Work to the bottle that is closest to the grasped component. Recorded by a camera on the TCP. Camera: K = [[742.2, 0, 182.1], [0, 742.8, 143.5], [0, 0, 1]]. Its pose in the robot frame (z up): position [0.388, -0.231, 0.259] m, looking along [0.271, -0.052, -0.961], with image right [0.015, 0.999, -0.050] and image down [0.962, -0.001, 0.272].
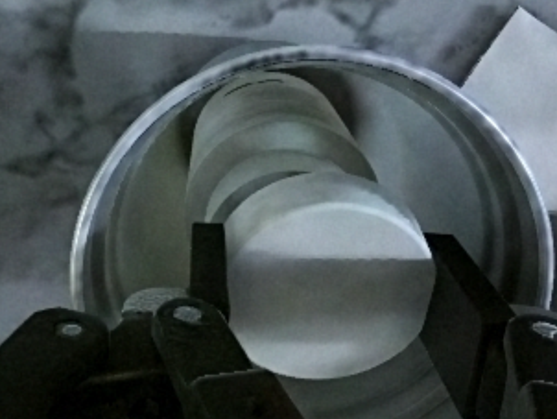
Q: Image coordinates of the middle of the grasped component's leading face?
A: (316, 261)

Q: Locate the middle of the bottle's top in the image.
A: (290, 254)

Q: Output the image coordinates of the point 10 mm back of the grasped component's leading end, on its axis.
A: (323, 290)

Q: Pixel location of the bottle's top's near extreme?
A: (269, 172)

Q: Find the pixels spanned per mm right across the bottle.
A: 4.3

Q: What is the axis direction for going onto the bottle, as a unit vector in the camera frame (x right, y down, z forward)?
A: [0.05, -0.27, 0.96]

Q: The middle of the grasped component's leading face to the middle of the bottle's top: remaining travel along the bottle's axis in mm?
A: 6.0 mm

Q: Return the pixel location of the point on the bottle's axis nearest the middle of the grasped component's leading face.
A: (292, 265)

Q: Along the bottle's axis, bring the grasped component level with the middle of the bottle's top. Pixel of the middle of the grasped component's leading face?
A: (313, 250)

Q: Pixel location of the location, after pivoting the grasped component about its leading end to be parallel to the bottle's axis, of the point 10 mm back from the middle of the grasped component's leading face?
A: (322, 281)

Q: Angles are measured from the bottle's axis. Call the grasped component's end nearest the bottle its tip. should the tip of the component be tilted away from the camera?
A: yes

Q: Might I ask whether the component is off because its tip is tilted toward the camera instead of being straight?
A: Yes

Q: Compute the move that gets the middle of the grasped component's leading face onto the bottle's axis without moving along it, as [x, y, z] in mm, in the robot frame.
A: [0.8, -5.3, 0.0]

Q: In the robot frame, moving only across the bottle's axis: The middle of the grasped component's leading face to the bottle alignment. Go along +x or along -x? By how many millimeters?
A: +x, 0.8 mm

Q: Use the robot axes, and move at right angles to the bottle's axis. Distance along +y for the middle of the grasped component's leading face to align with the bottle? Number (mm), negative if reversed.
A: -5.3

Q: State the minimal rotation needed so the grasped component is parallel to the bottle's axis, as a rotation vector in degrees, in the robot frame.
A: [2, -12, 0]
